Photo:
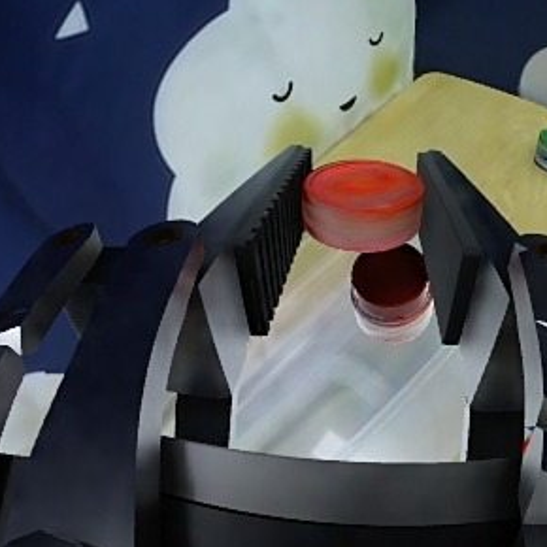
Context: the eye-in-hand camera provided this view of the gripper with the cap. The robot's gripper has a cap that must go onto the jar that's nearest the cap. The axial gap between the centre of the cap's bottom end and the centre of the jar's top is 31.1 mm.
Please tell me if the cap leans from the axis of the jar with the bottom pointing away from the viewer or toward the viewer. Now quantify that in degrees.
toward, 17°

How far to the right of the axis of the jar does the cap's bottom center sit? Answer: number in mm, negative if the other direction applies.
-6.3

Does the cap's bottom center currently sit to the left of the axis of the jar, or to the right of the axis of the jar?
left

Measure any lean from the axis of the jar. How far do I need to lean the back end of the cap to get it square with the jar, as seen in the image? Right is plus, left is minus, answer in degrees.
-10°

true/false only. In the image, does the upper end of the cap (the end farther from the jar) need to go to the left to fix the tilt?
true

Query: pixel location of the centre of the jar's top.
x=390, y=272

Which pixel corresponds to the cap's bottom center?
x=361, y=218

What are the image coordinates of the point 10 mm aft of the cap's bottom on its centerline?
x=362, y=186

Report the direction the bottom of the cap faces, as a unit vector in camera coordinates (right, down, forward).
[-0.01, 0.74, 0.67]

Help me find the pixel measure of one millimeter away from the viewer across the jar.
2.4

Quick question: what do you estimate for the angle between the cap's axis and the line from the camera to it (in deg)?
58°

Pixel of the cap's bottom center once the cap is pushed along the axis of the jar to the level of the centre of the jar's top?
x=372, y=274

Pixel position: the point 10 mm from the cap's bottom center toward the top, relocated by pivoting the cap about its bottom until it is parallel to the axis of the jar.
x=357, y=194
